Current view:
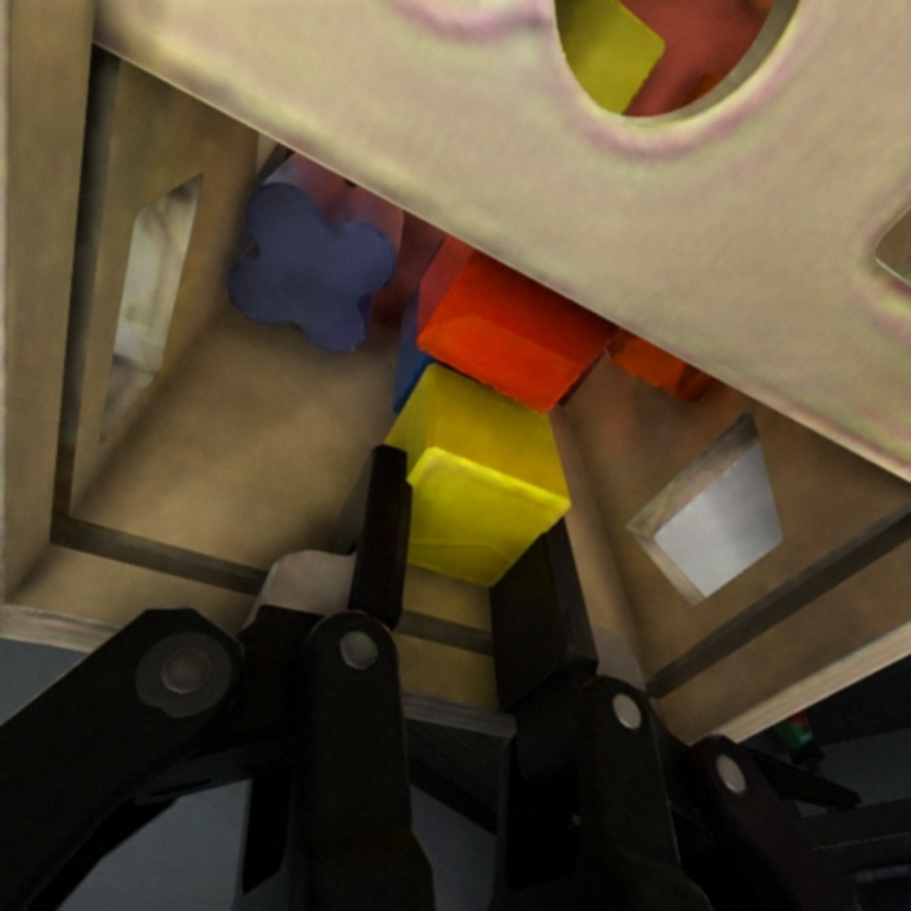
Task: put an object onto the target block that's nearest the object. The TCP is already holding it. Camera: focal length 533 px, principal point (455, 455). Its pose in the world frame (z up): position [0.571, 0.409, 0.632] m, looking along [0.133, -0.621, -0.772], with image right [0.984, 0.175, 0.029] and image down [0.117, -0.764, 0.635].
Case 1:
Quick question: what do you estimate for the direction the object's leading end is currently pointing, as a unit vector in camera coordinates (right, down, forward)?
[-0.02, -0.66, 0.75]
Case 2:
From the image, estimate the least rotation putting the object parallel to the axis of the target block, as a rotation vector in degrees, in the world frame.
[-2, 0, 0]
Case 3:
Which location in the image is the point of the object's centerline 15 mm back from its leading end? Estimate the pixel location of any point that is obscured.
(462, 482)
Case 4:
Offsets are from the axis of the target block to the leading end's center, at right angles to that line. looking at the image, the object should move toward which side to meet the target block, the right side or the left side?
the right side
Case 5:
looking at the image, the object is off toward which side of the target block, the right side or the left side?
the left side
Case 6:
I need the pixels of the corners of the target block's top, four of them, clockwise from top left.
(445, 317), (552, 372), (488, 455), (389, 413)
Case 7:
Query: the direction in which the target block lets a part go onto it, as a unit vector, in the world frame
[0.00, 0.00, -1.00]
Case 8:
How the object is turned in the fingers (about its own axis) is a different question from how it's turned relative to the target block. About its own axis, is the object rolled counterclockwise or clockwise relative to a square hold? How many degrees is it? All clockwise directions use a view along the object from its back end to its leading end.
0°
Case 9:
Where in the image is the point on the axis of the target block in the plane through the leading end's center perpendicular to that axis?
(472, 427)
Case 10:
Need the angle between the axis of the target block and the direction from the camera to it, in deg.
33°
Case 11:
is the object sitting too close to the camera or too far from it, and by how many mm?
too far from the camera, 2.3 mm
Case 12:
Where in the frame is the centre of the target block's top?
(469, 393)
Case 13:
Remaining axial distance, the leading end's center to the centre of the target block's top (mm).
14.1 mm
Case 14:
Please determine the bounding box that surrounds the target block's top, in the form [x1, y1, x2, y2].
[389, 317, 552, 455]
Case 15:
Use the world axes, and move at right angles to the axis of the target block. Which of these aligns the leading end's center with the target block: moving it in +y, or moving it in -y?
+y
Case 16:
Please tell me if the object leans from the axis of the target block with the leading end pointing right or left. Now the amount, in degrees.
Right, 1°
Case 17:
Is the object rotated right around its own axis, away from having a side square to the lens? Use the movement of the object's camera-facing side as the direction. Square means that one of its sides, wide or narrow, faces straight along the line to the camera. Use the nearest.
Yes
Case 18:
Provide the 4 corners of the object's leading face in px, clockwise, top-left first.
(430, 359), (552, 414), (483, 498), (373, 457)
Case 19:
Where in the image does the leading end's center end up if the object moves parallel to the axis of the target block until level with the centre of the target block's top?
(458, 402)
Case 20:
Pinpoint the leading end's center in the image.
(460, 436)
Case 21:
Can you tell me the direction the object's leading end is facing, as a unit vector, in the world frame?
[0.00, 0.03, -1.00]
